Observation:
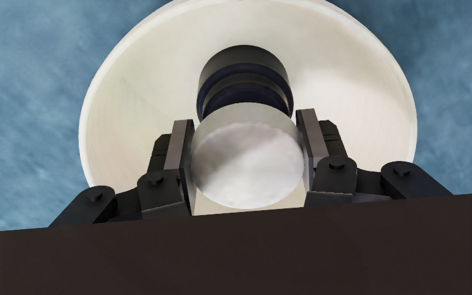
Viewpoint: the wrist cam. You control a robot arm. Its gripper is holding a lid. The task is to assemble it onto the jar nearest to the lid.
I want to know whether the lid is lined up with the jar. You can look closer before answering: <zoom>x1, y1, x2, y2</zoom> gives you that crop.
<zoom>190, 20, 380, 210</zoom>
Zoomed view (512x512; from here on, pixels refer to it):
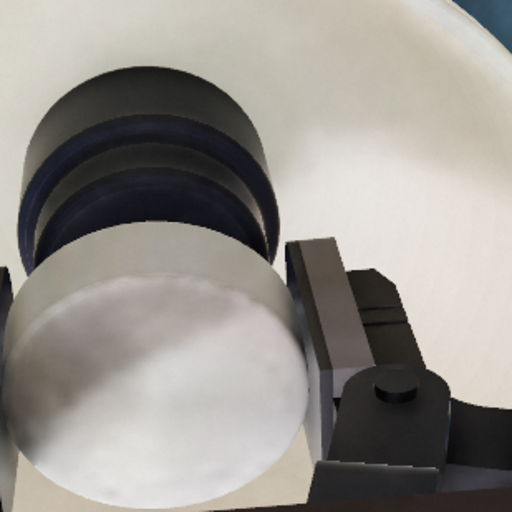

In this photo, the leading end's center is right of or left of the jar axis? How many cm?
left, 0.06 cm

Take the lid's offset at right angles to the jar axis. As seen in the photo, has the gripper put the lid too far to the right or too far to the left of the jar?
It has put it too far to the left.

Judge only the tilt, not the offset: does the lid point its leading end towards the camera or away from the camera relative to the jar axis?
towards

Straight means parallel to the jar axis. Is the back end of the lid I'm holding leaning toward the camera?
No.

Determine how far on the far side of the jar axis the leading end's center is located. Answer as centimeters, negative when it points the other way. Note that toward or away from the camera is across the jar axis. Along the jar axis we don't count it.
0.02
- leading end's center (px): (152, 341)
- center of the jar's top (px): (152, 280)
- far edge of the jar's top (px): (159, 376)
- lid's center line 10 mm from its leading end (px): (155, 389)
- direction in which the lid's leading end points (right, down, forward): [-0.02, -0.63, 0.78]
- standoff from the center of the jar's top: 1.53 cm
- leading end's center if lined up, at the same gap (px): (156, 339)
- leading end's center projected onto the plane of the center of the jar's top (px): (148, 282)
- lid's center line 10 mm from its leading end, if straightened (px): (155, 384)
